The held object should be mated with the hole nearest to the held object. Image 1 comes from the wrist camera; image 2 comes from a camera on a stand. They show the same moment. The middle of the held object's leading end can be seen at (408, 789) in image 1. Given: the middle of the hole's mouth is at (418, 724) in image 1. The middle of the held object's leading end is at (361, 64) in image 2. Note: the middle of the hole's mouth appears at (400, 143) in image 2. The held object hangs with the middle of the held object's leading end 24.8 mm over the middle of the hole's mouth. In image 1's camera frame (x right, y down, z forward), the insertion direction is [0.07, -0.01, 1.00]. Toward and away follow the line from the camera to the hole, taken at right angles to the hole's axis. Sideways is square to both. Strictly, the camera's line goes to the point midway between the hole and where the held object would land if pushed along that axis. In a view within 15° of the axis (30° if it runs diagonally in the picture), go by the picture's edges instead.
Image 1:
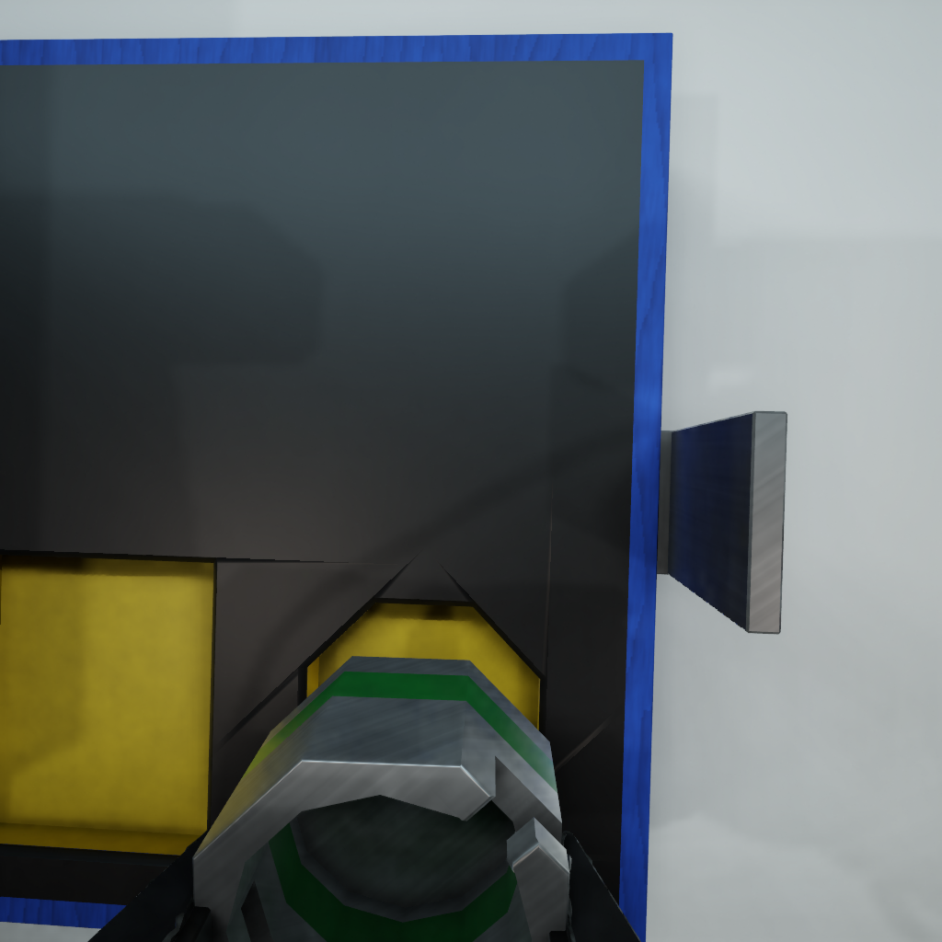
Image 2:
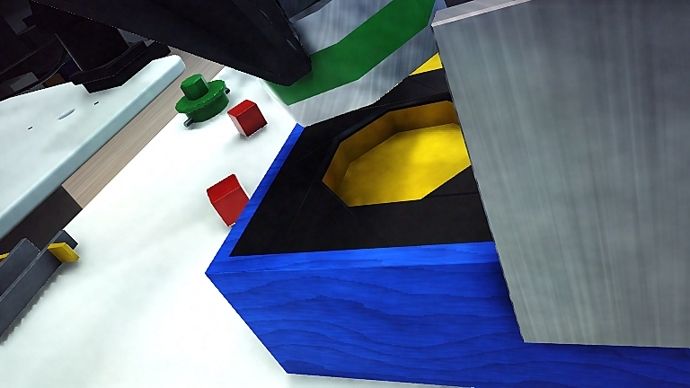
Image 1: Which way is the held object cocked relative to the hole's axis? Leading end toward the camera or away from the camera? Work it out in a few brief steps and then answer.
Leading end at (408, 789)
30 mm back along its center line: (378, 938)
If it were straight, that would be at (368, 905)
The difference has a component of 27.9 px away from the camera
At about 8.88 px/mm, that's 27.9 / 8.88 = 3.1 mm
Its rear end leans asin(3.1 / 30) = 6° that way, so its leading end points toward the camera
Answer: toward
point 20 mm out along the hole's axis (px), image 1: (400, 768)
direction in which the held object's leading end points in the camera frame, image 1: [0.03, -0.13, 0.99]
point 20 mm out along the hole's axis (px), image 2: (374, 77)
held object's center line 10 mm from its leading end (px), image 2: (339, 26)
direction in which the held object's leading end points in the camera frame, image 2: [0.49, 0.69, 0.53]
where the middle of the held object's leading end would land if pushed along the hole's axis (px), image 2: (394, 148)
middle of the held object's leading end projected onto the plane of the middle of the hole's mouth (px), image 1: (429, 731)
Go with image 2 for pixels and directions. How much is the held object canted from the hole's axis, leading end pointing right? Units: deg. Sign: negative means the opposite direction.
8
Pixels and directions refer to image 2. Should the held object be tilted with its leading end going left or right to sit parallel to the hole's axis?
left
